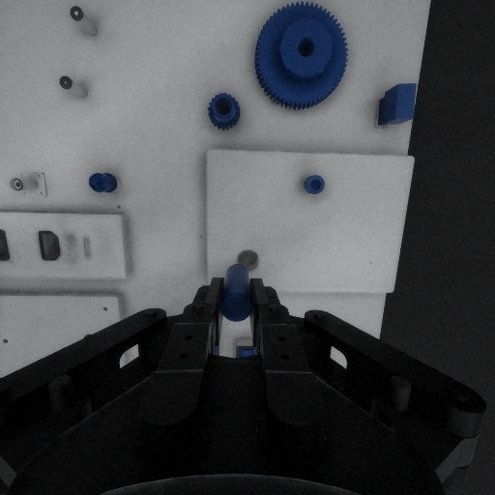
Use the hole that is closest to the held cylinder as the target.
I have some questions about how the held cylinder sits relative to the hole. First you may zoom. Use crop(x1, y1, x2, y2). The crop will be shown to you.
crop(200, 230, 300, 330)
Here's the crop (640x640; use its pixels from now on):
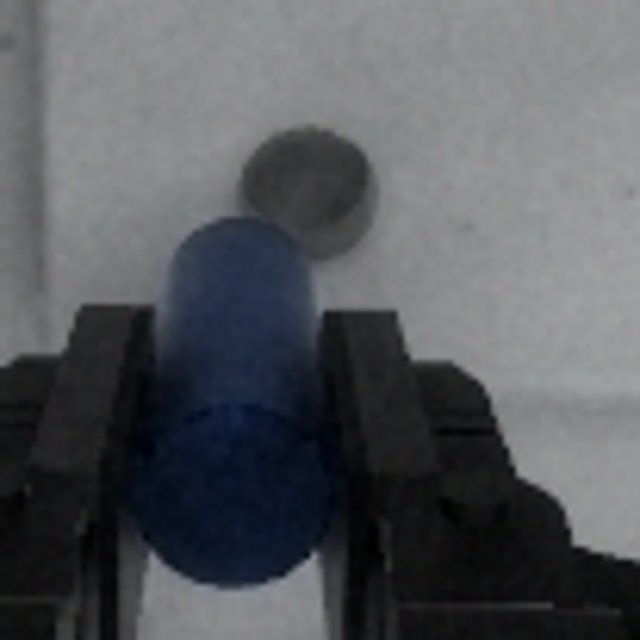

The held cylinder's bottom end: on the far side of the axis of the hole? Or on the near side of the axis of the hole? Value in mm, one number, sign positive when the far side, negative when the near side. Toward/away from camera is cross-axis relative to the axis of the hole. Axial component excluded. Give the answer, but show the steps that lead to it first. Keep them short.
Leading end at (239, 286), hole at (308, 196)
Gap along the axis ≈ 22.2 mm
Pushed straight in, it lands at (239, 227)
Its miss has a component of 25.6 px to the far side
Scale that way ≈ 8.02 px/mm
Offset = 25.6 / 8.02 = 3.2 mm
Answer: 3.2
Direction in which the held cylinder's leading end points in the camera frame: [-0.03, -0.24, 0.97]
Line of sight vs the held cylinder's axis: 20°
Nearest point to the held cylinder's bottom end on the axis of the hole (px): (316, 252)
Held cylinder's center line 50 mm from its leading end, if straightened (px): (240, 488)
